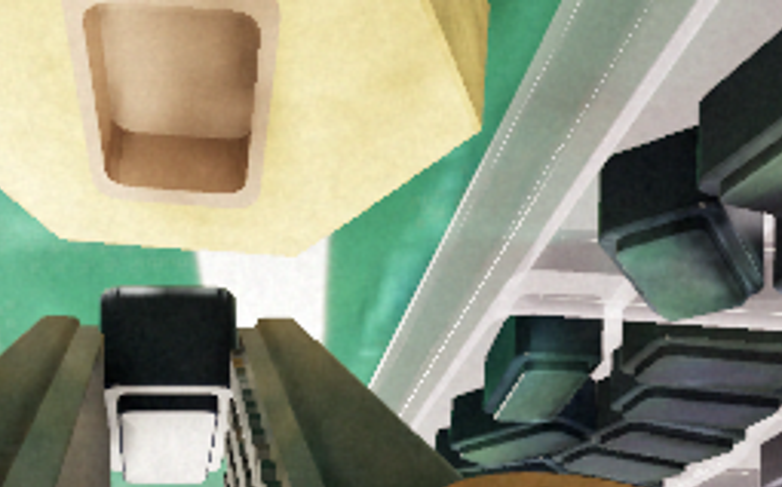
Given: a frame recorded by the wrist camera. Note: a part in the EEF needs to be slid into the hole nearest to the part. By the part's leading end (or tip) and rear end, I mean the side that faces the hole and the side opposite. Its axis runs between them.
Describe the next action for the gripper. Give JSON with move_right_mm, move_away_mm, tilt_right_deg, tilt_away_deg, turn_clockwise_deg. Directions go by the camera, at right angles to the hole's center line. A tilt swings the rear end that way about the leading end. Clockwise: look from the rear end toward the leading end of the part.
{"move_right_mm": -2.2, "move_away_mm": -5.5, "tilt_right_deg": -6, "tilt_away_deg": 2, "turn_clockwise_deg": -3}
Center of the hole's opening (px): (173, 111)
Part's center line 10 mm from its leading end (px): (166, 425)
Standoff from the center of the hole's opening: 25.7 mm
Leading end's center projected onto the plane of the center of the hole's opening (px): (188, 143)
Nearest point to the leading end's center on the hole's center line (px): (149, 320)
